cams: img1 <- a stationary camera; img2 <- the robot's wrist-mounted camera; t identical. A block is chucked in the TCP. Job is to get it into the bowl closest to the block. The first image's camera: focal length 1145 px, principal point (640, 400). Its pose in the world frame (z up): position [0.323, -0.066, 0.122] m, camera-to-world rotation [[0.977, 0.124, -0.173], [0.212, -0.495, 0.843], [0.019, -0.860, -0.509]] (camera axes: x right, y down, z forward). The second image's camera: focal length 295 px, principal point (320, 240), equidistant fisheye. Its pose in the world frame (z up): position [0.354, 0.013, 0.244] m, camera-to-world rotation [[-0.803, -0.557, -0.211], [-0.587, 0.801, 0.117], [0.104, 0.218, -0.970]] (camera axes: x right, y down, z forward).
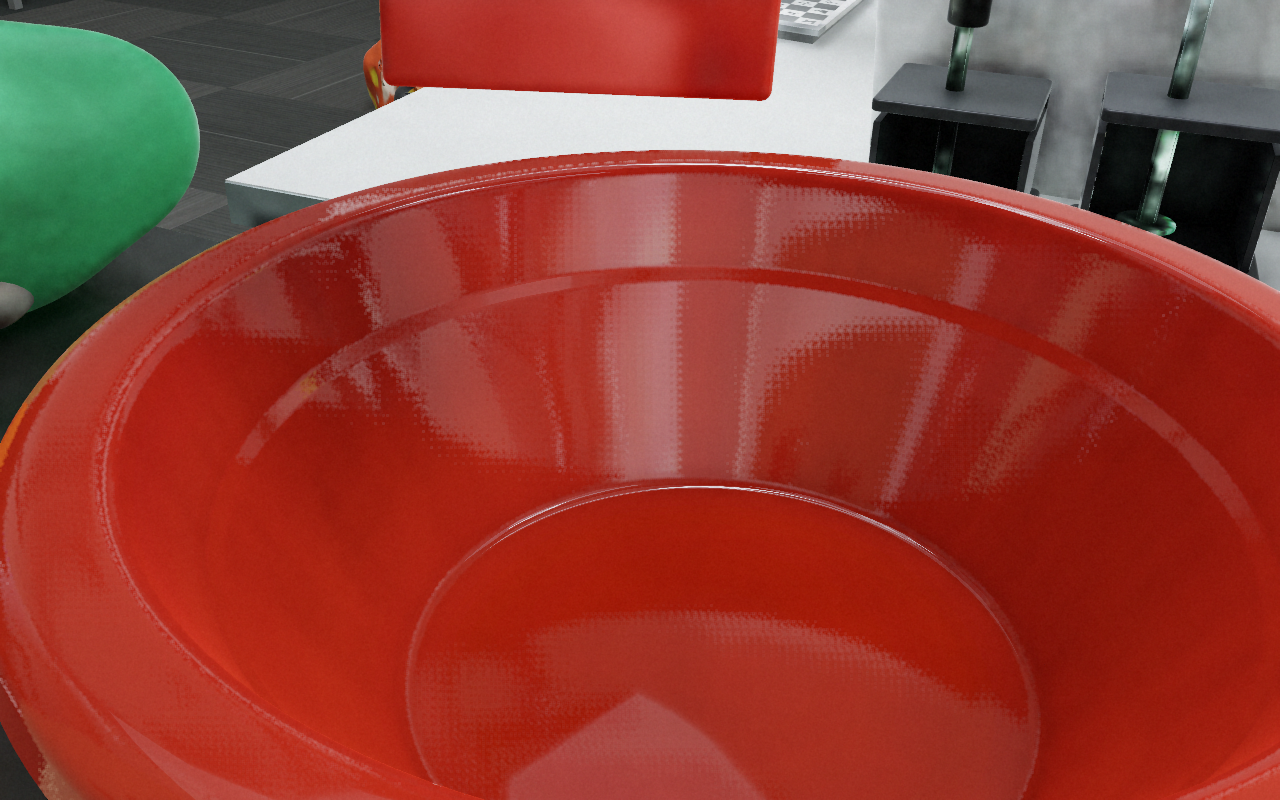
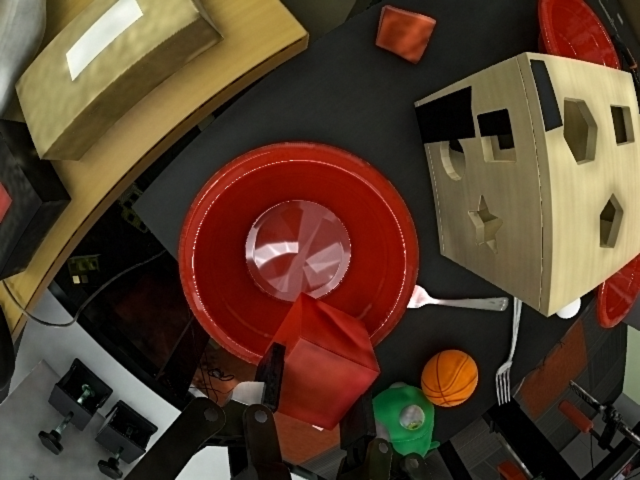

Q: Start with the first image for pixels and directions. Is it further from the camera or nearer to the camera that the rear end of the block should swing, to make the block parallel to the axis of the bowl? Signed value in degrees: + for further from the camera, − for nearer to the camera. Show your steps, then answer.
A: If it were straight, the block would be seen about 77° from end-on
It's seen about 76° from end-on
Its rear end leans 77 - 76 = 1° nearer to the camera, so its leading end points further from the camera
Answer: 1
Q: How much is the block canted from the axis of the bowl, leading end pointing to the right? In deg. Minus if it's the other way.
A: 1
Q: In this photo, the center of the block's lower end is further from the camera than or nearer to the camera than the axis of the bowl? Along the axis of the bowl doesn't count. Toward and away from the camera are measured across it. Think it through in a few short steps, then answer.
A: The first image: leading end at (601, 45), bowl at (739, 359)
The second image: leading end at (314, 337), bowl at (301, 273)
Let g be the gap along the axis, d the offset away from the first image's camera, and s the offset to the right in the first image
s ≈ -19.1 mm
In the first image it looks 40.1 mm out along the axis: 0.88 g + 0.47 d + 0.04 s = 40.1
In the second image it looks 40.8 mm out along the axis: 0.33 g + 0.8 d - 0.5 s = 40.8
Solving: g = 32.8 mm, d = 25.5 mm
Answer: Further
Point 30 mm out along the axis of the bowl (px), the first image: (755, 127)
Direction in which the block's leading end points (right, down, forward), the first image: [0.00, 0.86, 0.51]
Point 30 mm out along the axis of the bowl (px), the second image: (303, 289)
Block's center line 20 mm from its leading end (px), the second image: (318, 355)
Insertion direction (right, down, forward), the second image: [-0.10, -0.22, 0.97]
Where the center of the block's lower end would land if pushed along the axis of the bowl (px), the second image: (310, 313)
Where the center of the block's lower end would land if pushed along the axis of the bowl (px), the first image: (601, 271)
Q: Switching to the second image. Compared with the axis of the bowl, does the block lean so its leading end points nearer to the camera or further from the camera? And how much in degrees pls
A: 0°
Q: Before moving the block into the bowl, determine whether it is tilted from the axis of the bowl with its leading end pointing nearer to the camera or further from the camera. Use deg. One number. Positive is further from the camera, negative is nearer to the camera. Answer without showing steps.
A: 0
